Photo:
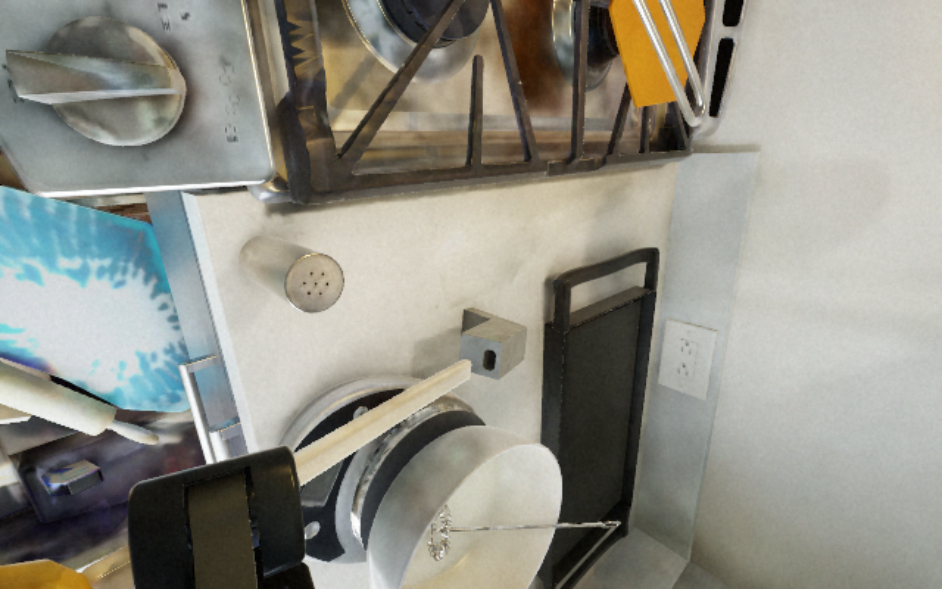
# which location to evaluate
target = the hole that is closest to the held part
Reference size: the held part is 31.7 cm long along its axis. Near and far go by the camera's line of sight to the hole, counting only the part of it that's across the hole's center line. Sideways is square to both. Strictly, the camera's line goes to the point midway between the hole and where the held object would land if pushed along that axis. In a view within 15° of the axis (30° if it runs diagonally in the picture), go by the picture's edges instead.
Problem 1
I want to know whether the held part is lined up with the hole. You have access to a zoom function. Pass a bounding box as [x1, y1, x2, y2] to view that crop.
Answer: [400, 290, 550, 440]
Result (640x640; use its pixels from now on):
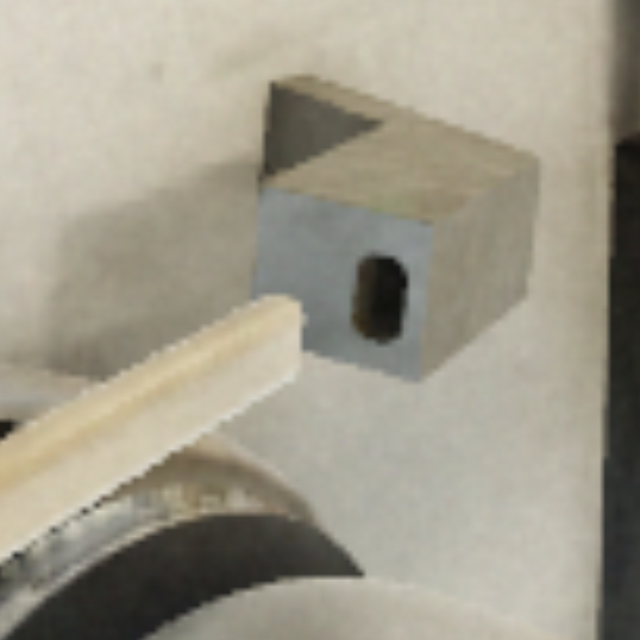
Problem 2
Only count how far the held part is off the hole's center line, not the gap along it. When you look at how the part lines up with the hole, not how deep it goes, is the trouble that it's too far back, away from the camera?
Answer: Yes
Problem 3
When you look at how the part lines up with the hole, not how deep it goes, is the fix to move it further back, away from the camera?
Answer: No
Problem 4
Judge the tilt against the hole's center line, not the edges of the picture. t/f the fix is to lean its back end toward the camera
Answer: true
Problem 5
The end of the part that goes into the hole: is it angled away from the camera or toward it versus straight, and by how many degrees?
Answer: Toward the camera, 7°
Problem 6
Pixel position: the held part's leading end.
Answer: (288, 331)
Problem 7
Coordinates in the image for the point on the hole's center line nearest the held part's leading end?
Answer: (327, 333)
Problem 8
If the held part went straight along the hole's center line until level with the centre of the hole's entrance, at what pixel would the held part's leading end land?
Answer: (342, 297)
